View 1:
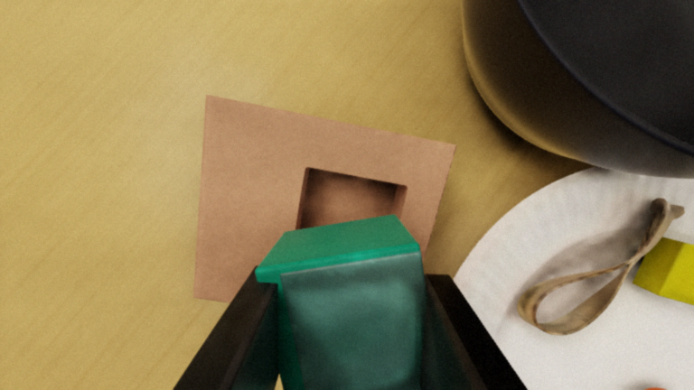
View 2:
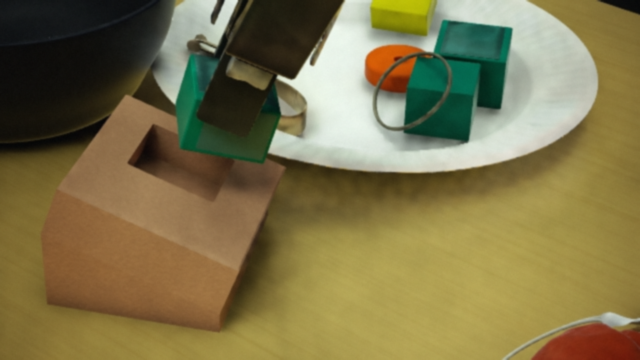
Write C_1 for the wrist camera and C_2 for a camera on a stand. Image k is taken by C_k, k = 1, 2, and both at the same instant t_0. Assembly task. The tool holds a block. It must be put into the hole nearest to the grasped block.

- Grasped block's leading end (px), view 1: x=349, y=277
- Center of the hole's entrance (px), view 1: x=347, y=227
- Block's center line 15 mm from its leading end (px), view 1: x=349, y=306
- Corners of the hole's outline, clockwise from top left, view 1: x=305, y=166, x=409, y=186, x=385, y=280, x=289, y=265
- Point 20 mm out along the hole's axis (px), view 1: x=348, y=251
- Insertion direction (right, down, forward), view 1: [-0.02, -0.23, 0.97]
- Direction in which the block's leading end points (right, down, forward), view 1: [0.00, -0.16, 0.99]
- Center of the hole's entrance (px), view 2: x=182, y=161
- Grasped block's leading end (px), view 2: x=218, y=134
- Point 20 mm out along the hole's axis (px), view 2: x=198, y=123
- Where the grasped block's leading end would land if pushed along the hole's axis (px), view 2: x=204, y=168
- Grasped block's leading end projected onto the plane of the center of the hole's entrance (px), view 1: x=347, y=250
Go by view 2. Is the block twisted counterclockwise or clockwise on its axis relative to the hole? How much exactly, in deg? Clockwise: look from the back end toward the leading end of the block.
Counterclockwise, 20°
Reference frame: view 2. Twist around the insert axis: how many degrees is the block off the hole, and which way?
20°, counterclockwise
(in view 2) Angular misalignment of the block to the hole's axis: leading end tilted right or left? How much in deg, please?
Right, 4°
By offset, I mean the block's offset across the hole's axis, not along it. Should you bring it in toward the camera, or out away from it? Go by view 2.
In toward the camera
